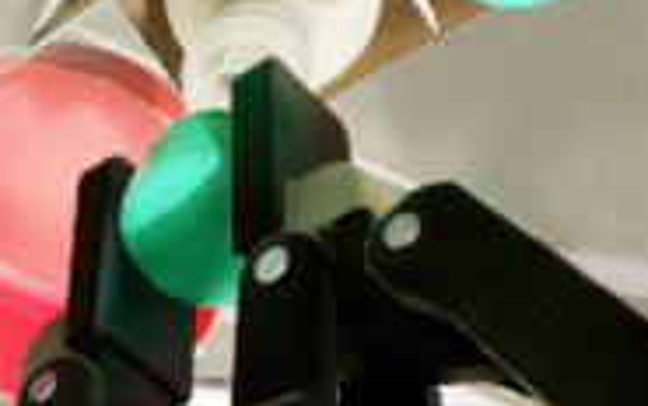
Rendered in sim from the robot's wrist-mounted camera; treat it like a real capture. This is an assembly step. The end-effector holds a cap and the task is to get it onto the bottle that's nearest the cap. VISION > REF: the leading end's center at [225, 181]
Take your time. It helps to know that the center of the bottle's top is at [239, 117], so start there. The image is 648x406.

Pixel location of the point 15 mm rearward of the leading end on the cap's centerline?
[206, 228]
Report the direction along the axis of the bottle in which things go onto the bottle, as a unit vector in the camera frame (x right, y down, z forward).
[0.16, -0.42, 0.89]
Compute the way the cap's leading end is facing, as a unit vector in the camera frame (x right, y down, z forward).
[0.23, -0.42, 0.88]
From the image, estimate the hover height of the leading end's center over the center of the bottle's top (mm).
24.5 mm
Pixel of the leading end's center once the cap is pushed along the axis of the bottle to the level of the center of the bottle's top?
[241, 116]
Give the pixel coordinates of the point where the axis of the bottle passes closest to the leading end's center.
[222, 181]
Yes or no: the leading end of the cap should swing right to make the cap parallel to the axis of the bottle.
No
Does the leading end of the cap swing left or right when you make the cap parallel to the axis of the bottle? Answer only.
Left
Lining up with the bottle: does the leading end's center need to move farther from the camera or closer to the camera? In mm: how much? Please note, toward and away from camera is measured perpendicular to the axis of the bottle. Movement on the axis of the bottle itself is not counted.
Farther, 0.2 mm
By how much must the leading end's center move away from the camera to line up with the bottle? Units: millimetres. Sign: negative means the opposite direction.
0.2
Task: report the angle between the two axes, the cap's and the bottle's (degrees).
4°
